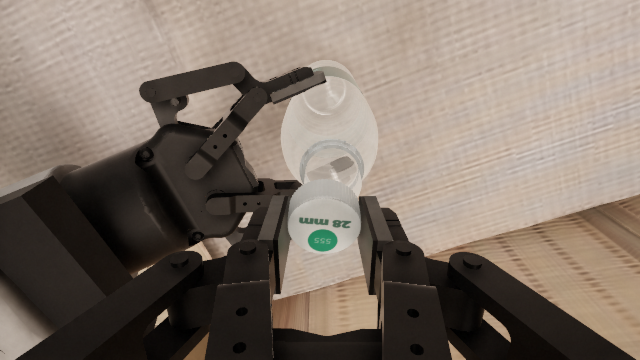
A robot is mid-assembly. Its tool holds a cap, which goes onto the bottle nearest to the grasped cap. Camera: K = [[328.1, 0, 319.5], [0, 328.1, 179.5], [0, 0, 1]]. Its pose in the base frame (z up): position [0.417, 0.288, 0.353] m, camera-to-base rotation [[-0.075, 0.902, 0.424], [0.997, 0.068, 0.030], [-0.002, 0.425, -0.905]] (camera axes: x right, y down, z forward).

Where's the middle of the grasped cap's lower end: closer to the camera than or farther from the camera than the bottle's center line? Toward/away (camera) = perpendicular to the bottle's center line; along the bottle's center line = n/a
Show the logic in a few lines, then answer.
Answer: Leading end at (324, 208), bottle at (332, 185)
Gap along the axis ≈ 7.4 mm
Pushed straight on, it lands at (323, 200)
Its miss has a component of 14.8 px farther from the camera
Scale that way ≈ 1.95 px/mm
Offset = 14.8 / 1.95 = 7.6 mm
Answer: Farther

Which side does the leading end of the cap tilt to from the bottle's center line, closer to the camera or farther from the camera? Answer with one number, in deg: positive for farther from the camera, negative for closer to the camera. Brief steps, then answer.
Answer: Leading end at (324, 208)
10 mm back along its center line: (324, 222)
If it were straight, that would be at (324, 220)
The difference has a component of 2.4 px farther from the camera
At about 2.06 px/mm, that's 2.4 / 2.06 = 1.2 mm
Its tail end leans asin(1.2 / 10) = 7° that way, so its leading end points closer to the camera
Answer: -7

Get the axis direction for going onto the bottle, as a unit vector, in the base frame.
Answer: [0.00, 0.00, -1.00]

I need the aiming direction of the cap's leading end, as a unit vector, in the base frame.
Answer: [-0.12, -0.01, -0.99]

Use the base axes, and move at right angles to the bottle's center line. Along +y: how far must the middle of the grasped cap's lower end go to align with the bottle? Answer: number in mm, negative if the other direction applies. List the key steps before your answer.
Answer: Move right ≈ 4.4 mm, along [-0.13, 0.99, 0.00]
Move farther from the camera ≈ -7.6 mm, along [0.99, 0.13, 0.00]
y: 4.4 × 0.99 + -7.6 × 0.13 = 3.4 mm
Answer: 3.4

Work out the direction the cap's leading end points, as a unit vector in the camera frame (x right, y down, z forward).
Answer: [0.00, -0.53, 0.85]

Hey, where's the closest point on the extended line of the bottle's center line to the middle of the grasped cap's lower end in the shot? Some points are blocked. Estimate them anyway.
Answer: (333, 192)
